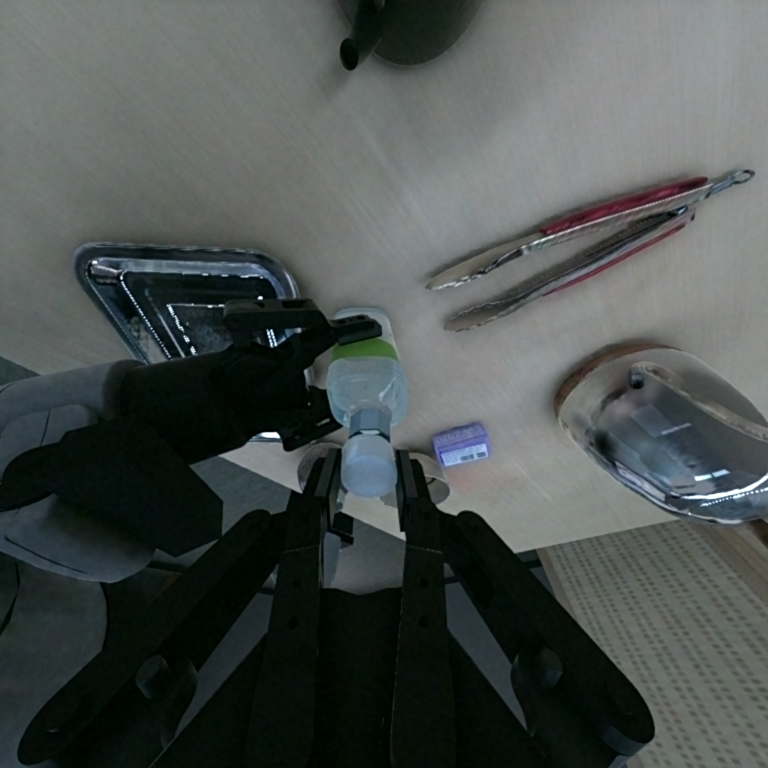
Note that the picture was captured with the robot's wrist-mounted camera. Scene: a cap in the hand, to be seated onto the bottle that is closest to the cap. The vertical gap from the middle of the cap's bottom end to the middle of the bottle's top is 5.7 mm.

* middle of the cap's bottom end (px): [367, 454]
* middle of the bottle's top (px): [369, 442]
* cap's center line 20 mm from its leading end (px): [366, 479]
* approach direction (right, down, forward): [-0.01, -0.64, 0.77]
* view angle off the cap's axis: 41 degrees
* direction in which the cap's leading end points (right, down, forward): [-0.02, -0.43, 0.90]
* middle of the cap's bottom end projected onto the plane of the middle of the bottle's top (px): [368, 446]

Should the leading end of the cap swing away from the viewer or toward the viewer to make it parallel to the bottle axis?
toward

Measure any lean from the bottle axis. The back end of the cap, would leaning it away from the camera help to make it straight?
Yes

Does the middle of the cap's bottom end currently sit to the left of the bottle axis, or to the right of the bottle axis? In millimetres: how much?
left, 0.8 mm

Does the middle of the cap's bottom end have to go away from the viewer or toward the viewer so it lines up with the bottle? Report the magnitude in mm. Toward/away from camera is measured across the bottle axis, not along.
toward, 4.7 mm
